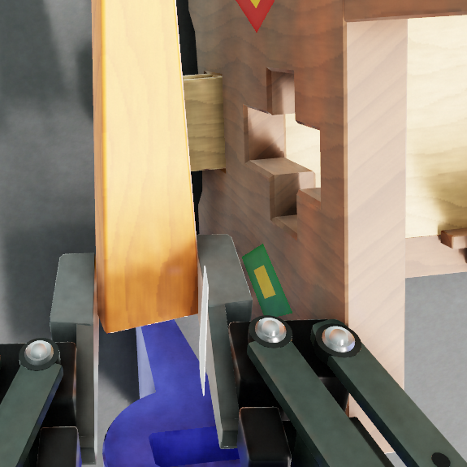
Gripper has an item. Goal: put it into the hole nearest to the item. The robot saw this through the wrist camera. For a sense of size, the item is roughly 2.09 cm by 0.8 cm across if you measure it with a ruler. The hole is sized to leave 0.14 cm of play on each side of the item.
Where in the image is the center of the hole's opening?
(208, 443)
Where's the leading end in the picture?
(149, 314)
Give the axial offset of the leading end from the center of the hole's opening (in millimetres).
26.8 mm
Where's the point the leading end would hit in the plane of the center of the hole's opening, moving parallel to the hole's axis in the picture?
(155, 431)
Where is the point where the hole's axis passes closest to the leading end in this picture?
(204, 322)
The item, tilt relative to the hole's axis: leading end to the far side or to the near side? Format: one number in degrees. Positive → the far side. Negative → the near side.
+12
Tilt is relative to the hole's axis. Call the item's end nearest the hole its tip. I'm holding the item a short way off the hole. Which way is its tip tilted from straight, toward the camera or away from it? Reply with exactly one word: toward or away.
away
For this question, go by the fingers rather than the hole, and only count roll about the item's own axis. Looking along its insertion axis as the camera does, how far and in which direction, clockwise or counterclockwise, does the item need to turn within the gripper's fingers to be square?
It needs to turn 15° clockwise in the fingers.
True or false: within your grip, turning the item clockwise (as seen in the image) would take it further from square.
False
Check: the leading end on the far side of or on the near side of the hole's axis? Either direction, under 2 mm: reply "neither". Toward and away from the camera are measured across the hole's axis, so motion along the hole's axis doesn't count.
Far side
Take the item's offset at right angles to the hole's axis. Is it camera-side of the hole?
No.
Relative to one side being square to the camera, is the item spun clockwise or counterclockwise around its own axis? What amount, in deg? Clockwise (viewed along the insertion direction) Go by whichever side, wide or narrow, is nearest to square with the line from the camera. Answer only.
Counterclockwise, 16 deg
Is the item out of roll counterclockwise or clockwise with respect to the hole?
Counterclockwise
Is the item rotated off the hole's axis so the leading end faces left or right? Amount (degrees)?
0 deg
